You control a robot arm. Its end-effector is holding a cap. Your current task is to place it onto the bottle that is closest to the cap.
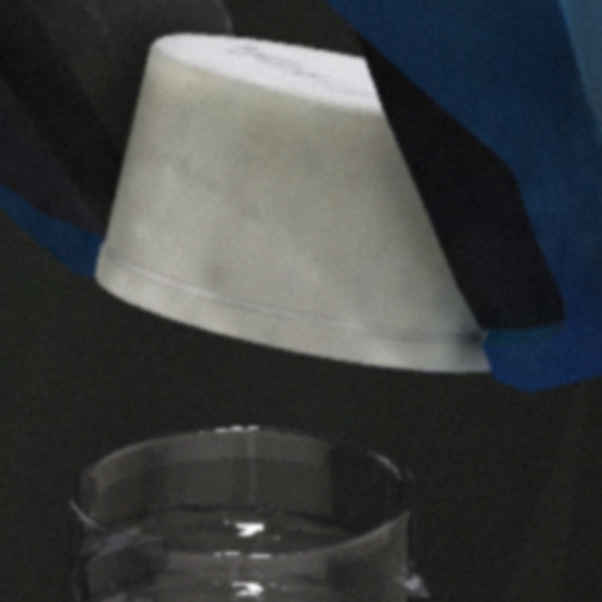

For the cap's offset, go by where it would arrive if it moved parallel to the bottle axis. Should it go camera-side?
Yes.

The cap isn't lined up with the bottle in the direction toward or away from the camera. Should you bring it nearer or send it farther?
Nearer

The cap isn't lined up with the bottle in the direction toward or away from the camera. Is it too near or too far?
Too far

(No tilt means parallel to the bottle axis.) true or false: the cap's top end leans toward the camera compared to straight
false

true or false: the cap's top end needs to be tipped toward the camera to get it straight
true

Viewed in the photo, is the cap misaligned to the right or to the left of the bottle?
Right

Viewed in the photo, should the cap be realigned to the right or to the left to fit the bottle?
Left

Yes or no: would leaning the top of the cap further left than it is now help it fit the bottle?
yes
